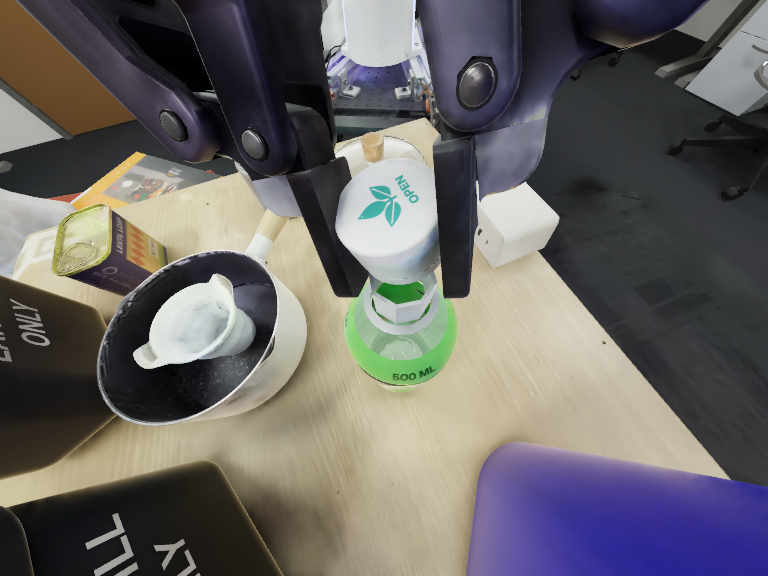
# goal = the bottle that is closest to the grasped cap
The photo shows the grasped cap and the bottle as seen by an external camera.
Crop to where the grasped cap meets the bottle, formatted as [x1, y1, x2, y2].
[280, 140, 470, 330]
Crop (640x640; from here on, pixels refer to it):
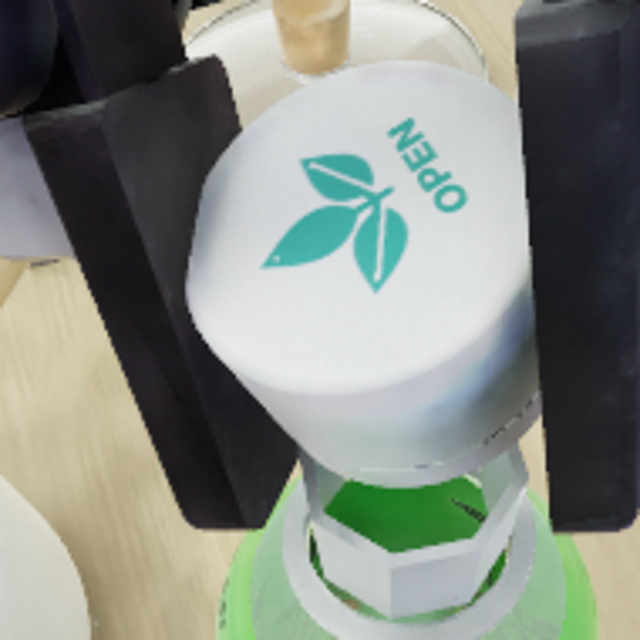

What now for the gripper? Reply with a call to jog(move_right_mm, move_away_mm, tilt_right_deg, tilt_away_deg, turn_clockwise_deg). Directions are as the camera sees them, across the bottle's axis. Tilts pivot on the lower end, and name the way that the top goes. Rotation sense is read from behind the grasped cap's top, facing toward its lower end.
jog(-0.1, -8.1, 14, 7, 0)
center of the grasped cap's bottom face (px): [414, 347]
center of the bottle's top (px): [410, 459]
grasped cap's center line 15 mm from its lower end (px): [372, 258]
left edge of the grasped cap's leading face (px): [276, 362]
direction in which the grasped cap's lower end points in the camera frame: [0.31, 0.31, 0.90]
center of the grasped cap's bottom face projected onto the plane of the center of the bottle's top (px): [413, 393]
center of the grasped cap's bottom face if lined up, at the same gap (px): [411, 417]
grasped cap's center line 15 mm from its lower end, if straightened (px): [418, 235]
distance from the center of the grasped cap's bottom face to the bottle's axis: 0.81 cm
